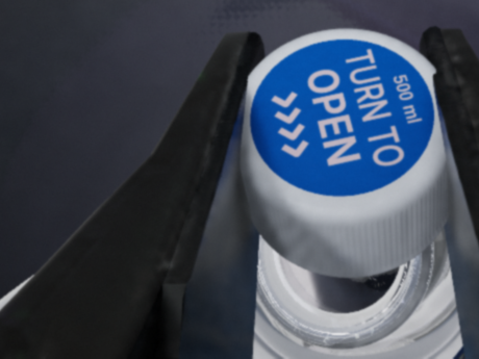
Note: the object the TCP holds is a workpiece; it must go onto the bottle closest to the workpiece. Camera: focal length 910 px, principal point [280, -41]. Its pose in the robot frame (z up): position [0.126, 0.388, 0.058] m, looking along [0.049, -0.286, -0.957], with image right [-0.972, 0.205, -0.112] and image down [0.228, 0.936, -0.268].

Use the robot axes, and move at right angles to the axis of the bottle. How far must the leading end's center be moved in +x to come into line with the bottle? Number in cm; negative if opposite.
0.53
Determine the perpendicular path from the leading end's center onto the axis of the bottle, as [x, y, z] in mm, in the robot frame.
[5.3, 10.4, 0.0]
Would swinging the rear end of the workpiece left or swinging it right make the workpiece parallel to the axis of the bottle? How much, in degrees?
Right, 0.9 deg
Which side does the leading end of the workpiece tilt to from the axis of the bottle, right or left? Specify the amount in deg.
Right, 0.9 deg
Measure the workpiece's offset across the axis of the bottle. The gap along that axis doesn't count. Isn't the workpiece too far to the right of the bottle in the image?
Yes
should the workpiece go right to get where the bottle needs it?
no
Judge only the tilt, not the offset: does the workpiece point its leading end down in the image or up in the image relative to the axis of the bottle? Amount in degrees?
Down, 26.9 deg
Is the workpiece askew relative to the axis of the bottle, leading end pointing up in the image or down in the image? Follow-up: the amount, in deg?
Down, 26.9 deg
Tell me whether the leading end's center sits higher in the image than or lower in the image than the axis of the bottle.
Higher
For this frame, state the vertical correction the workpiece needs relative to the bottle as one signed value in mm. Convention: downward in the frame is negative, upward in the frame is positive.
-11.3 mm
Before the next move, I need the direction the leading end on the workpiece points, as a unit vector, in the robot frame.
[0.08, 0.45, -0.89]
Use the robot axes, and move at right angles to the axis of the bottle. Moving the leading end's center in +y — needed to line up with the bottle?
Yes
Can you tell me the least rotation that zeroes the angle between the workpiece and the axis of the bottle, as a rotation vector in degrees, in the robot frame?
[-26, 5, 0]
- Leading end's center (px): [348, 174]
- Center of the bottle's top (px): [333, 253]
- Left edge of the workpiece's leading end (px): [243, 176]
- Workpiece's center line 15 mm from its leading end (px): [341, 118]
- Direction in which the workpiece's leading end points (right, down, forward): [0.12, 0.67, 0.73]
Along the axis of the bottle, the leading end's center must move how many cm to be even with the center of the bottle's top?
Hard to tell when looking along the axis: about 0.70 to 2.30 cm. A side view would settle it.
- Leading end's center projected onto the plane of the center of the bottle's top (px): [351, 177]
